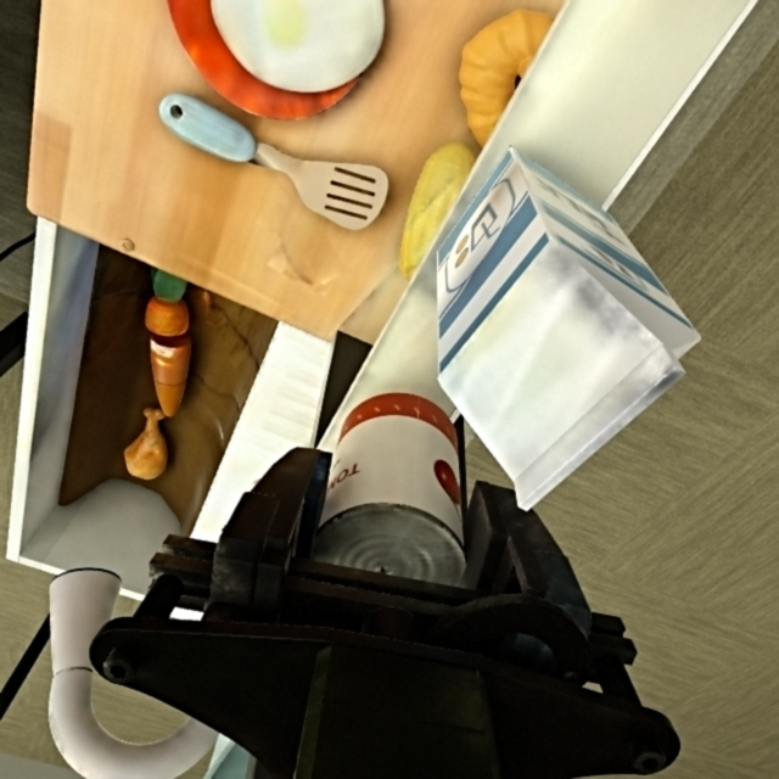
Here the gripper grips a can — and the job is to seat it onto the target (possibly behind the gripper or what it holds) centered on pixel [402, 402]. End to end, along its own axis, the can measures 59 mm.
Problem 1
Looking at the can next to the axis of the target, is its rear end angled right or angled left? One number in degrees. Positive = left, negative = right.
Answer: 0
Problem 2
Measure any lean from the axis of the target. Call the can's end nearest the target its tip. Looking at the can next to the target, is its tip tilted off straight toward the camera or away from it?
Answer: Its tip is tilted off away from the camera.
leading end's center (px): (398, 443)
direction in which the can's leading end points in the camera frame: [0.06, -0.49, 0.87]
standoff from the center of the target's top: 24 mm
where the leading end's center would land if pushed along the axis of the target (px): (401, 401)
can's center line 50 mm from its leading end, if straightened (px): (387, 561)
